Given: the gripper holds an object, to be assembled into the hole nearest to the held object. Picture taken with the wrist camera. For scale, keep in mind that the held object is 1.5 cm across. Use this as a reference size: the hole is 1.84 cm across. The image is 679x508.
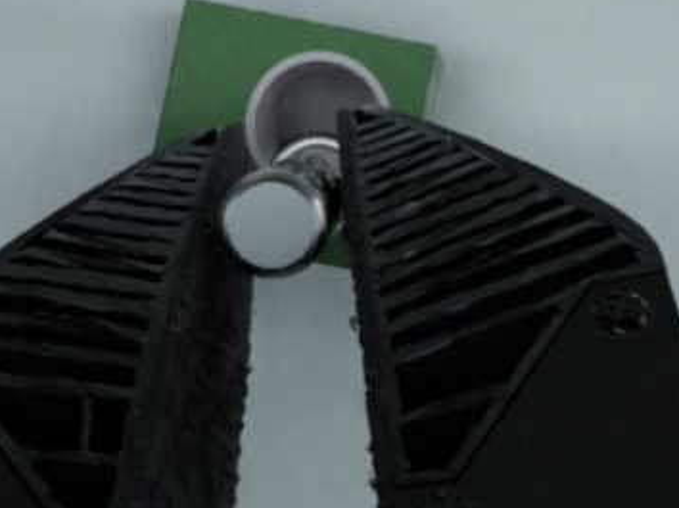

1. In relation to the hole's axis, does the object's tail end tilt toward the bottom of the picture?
yes

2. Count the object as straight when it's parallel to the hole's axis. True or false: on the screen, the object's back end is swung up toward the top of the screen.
False

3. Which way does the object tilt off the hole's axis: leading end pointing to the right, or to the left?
left

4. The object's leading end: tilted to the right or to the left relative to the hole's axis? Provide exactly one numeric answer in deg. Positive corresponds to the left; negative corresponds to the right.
3

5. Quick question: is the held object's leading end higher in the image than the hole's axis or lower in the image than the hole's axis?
lower

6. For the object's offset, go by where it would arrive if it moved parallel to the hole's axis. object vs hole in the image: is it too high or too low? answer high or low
low

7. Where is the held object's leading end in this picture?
(319, 184)

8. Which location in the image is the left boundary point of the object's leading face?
(265, 185)

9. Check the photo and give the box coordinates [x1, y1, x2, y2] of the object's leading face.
[266, 131, 372, 238]

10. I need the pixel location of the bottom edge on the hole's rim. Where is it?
(318, 189)

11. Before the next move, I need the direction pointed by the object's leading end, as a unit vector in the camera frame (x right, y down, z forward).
[0.03, -0.01, 1.00]

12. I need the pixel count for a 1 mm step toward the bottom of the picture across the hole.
7.0

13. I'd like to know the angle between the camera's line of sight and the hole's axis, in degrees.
8

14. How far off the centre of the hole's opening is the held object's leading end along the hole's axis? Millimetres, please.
Can't tell exactly when looking along the axis: probably 0 to 6 mm. A look from the side would settle it.

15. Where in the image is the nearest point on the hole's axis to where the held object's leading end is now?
(315, 123)

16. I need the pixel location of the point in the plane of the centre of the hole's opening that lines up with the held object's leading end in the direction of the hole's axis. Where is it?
(321, 185)

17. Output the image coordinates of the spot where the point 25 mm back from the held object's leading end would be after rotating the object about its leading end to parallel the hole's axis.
(291, 183)
